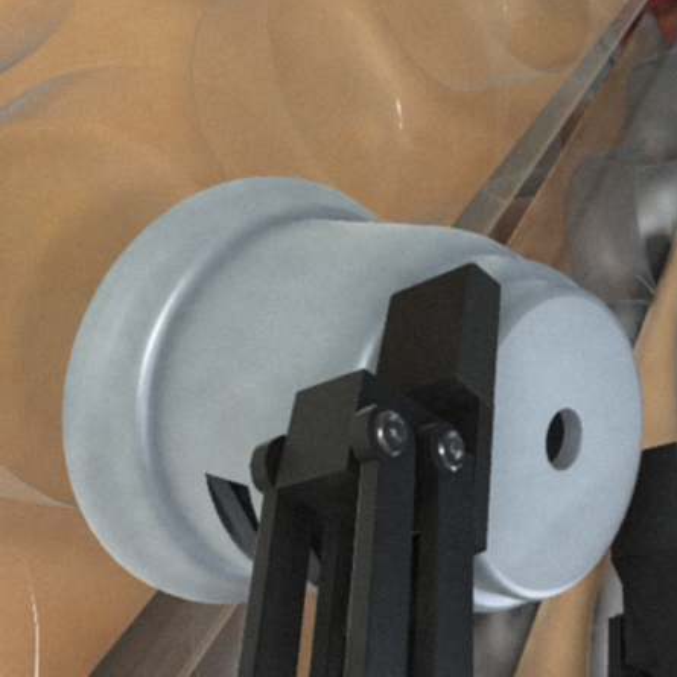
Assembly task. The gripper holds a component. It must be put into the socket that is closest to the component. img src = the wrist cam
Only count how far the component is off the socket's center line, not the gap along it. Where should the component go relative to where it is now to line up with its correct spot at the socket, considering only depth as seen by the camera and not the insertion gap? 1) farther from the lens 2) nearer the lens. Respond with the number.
2

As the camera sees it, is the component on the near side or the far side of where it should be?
the far side

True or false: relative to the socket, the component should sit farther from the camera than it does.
False

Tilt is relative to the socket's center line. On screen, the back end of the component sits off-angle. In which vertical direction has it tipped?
Down

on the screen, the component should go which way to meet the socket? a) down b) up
b

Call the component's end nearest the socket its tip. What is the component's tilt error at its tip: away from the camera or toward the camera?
The tip is off by 5° away from the camera.

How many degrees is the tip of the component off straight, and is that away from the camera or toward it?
5°, away from the camera

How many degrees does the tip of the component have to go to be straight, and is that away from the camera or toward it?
5°, toward the camera
